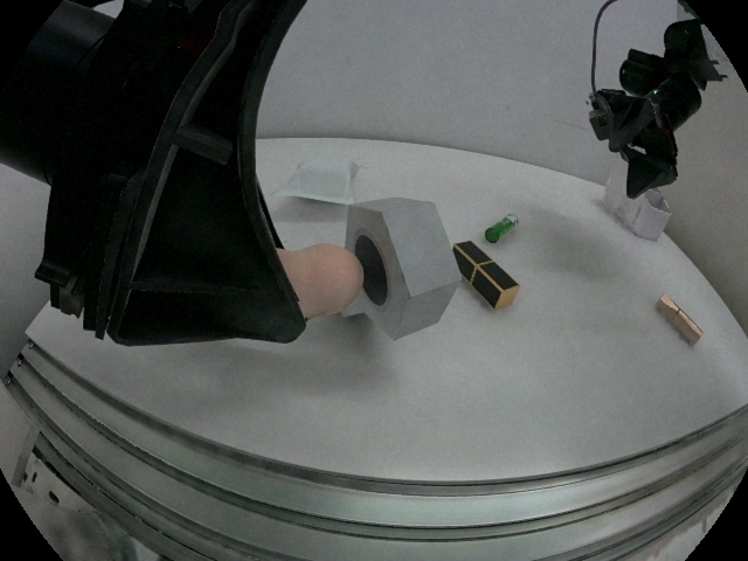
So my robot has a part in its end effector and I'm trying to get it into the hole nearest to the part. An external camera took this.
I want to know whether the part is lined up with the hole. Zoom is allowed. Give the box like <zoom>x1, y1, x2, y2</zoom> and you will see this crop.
<zoom>260, 170, 410, 320</zoom>
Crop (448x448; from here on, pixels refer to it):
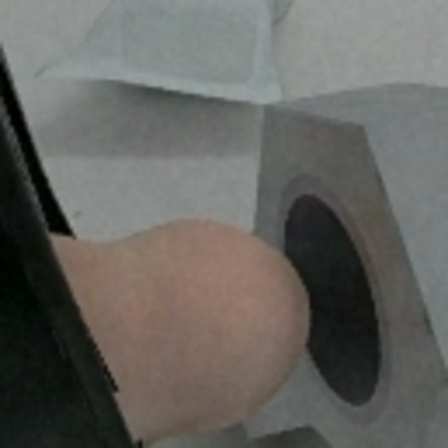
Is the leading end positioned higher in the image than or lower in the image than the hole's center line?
Higher
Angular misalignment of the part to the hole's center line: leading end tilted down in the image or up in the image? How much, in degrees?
Down, 1°
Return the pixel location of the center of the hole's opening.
[327, 301]
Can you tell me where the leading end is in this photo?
[305, 296]
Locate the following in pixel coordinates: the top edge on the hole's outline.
[298, 196]
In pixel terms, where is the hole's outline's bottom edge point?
[356, 406]
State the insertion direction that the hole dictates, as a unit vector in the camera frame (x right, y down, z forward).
[0.89, -0.26, 0.37]
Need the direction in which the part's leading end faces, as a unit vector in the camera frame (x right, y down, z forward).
[0.90, -0.25, 0.37]
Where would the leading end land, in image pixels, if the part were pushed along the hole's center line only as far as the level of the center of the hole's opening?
[325, 291]
